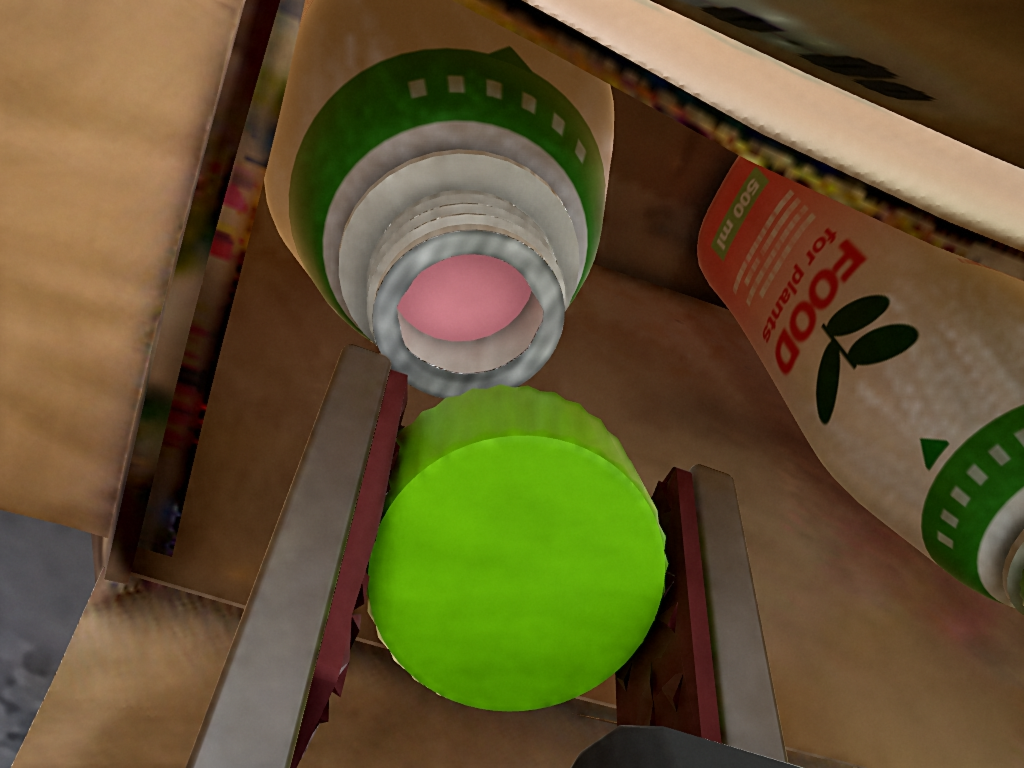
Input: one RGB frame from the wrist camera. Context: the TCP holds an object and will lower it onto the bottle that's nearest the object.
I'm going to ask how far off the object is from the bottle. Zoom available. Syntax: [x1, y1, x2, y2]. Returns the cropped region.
[190, 120, 780, 710]
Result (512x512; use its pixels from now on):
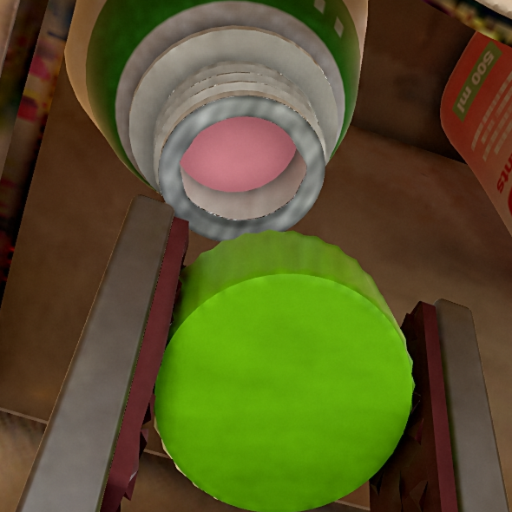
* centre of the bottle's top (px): [242, 173]
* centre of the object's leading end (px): [273, 345]
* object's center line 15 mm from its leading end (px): [284, 394]
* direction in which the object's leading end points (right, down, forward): [-0.09, -0.25, 0.96]
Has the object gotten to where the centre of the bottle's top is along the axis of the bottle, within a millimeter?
no
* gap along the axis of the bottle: 28 mm
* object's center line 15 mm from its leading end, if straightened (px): [287, 426]
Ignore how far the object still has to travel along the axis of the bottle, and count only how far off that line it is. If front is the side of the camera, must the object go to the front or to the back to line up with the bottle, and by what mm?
To the front, 11 mm.
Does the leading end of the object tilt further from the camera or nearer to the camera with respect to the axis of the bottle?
further
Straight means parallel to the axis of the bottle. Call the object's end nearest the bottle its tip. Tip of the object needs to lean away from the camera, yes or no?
No
